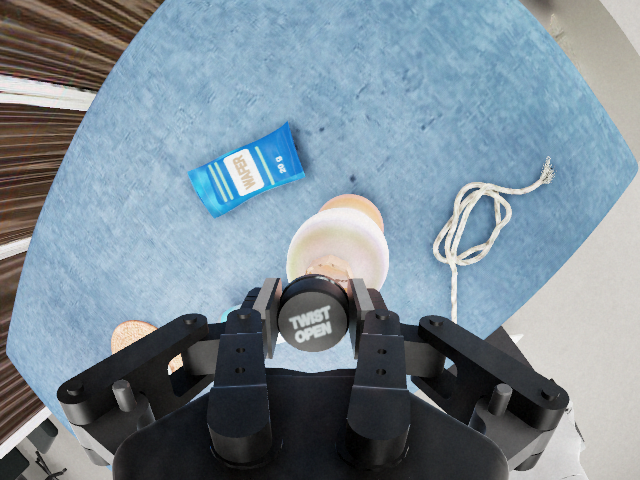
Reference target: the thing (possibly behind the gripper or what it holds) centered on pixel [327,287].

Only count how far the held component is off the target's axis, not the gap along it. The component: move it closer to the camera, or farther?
Closer
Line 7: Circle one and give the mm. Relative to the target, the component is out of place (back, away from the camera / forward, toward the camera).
Back, away from the camera, 5.1 mm
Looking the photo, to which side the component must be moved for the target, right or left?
Right
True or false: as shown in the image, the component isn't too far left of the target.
False
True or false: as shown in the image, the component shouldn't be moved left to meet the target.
True
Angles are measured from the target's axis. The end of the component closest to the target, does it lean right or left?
It leans left.
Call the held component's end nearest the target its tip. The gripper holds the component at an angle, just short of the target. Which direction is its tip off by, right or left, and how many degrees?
Left, 7 degrees
